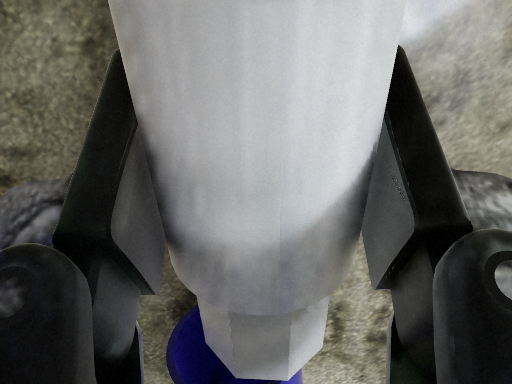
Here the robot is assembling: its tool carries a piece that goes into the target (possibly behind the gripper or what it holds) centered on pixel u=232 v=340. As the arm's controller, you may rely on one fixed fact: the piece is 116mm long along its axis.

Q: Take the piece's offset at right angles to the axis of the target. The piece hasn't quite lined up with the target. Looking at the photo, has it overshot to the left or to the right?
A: It has overshot to the right.
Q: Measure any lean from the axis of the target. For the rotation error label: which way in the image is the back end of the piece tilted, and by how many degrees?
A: Right, 4°
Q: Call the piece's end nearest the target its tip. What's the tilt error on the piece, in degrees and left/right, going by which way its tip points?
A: 4° left
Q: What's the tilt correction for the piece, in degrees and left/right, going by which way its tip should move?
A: 4° right
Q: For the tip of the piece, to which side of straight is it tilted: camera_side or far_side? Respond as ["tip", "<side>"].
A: ["tip", "far_side"]
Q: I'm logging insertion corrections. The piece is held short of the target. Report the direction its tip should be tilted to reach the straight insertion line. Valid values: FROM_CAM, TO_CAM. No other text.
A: TO_CAM
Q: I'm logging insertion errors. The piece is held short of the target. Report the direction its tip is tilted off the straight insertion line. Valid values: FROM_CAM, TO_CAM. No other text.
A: FROM_CAM
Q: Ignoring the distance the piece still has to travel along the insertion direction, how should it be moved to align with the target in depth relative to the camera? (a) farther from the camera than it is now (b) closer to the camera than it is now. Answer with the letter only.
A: a
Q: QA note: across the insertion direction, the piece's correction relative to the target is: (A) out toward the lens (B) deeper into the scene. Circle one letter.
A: B
